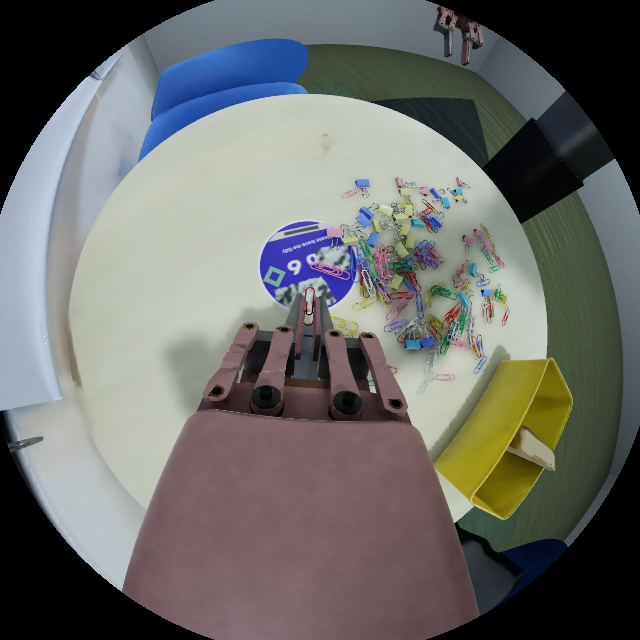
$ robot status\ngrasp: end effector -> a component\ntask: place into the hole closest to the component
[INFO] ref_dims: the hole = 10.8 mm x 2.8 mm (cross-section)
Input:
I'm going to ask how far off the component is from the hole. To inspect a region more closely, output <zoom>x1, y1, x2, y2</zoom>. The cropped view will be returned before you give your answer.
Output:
<zoom>260, 260, 360, 360</zoom>
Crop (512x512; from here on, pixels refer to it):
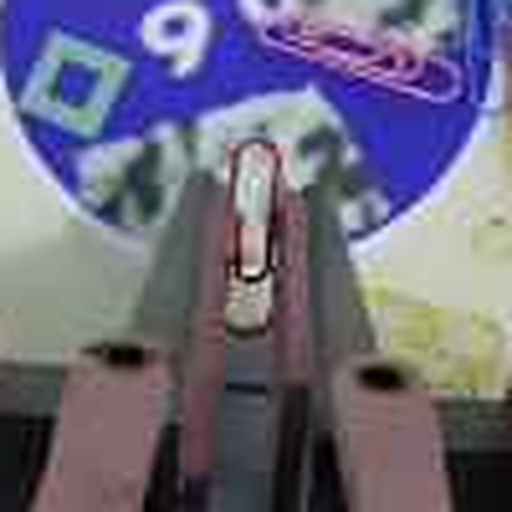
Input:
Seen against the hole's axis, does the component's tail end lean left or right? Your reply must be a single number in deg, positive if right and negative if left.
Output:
0
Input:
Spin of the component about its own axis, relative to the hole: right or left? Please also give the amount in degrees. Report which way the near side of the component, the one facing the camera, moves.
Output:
Unclear from this view: somewhere between 6° left and 37° right. I'd look again from closer, or from another side.
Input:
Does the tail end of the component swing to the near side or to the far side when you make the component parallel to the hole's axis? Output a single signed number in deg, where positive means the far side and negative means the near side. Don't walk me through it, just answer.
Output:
0
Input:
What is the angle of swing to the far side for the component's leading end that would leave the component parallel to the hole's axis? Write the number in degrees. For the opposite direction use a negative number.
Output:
0
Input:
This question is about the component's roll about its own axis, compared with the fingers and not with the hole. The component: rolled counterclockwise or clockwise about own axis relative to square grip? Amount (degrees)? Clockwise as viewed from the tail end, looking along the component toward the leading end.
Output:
Unclear from this view: probably between 30° clockwise and 13° counterclockwise. I'd look again from closer, or from another side.
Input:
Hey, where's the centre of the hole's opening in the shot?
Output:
(257, 389)
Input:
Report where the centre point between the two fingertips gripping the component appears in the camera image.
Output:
(253, 246)
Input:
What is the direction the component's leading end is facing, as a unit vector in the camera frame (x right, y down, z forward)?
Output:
[-0.10, 0.89, 0.45]
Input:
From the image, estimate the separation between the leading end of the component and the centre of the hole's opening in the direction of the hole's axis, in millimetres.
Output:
10.5
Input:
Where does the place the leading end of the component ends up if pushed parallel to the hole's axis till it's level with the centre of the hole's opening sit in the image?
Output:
(240, 393)
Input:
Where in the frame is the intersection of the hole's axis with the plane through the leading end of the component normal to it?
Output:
(262, 334)
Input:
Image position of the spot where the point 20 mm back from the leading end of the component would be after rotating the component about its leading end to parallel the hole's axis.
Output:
(257, 222)
